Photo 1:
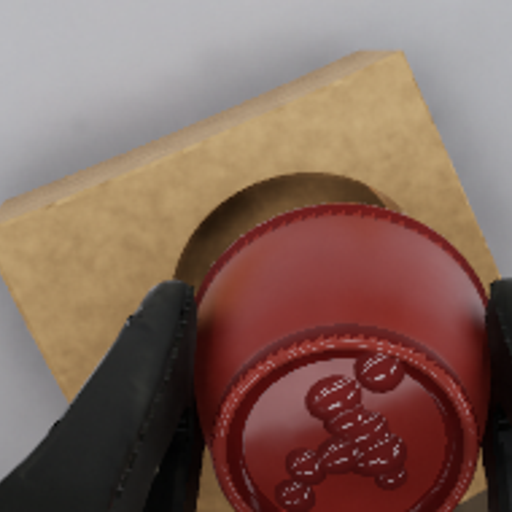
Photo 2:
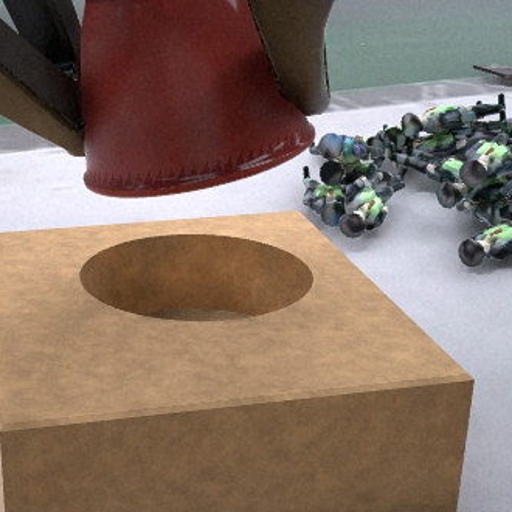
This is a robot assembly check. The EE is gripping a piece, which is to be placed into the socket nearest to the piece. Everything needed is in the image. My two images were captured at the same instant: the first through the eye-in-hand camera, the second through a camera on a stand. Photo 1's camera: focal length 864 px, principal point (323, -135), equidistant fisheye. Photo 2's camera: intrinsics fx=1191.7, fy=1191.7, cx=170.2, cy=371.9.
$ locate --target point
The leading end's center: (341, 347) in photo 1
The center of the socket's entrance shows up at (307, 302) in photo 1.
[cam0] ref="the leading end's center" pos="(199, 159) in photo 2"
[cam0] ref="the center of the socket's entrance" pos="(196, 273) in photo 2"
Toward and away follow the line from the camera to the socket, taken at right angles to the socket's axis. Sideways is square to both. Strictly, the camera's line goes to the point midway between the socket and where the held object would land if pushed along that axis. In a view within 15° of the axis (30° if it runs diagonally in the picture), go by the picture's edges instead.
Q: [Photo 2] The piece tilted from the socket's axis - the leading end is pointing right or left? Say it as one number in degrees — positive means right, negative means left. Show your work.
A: Leading end at (199, 159)
20 mm back along its center line: (174, 37)
If it were straight, that would be at (201, 35)
The difference has a component of 27.8 px left
At about 6.34 px/mm, that's 27.8 / 6.34 = 4.4 mm
Its rear end leans asin(4.4 / 20) = 13° that way, so its leading end points right
Answer: +13

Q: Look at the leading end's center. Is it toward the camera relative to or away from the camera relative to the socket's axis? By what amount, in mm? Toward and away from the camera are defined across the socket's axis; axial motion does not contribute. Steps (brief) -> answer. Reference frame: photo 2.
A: Photo 2: leading end at (199, 159), socket at (196, 273)
Photo 1: leading end at (341, 347), socket at (307, 302)
Let g be the gap along the axis, d the offset away from photo 2's camera, and s the offset to the right in photo 2
s ≈ 0.2 mm
In photo 2 it looks 18.8 mm out along the axis: 0.93 g + 0.37 d = 18.8
In photo 1 it looks 7.3 mm out along the axis: 0.35 g - 0.85 d + 0.39 s = 7.3
Solving: g = 20.3 mm, d = -0.1 mm
Answer: 0.1 mm toward

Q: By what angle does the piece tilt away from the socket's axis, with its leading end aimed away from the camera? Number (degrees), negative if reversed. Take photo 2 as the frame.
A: -2

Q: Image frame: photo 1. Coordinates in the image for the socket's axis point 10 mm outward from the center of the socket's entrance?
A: (321, 321)

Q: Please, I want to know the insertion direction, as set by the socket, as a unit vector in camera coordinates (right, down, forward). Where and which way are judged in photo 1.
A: [-0.22, 0.21, 0.95]

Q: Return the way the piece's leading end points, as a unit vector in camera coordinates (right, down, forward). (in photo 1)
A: [0.01, 0.22, 0.98]

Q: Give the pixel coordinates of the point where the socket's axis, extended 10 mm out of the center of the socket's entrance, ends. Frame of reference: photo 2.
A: (197, 218)

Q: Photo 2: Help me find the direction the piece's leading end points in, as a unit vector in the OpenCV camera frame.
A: [0.21, 0.89, 0.39]

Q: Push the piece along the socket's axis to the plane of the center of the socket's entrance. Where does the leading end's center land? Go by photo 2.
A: (197, 274)

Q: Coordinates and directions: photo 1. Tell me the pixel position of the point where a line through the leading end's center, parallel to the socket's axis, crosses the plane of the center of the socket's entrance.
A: (308, 303)

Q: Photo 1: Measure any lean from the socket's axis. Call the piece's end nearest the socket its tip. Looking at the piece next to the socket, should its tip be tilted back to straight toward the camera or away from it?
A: Its tip should be tilted back toward the camera.

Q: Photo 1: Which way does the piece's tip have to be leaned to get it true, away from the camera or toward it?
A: Toward
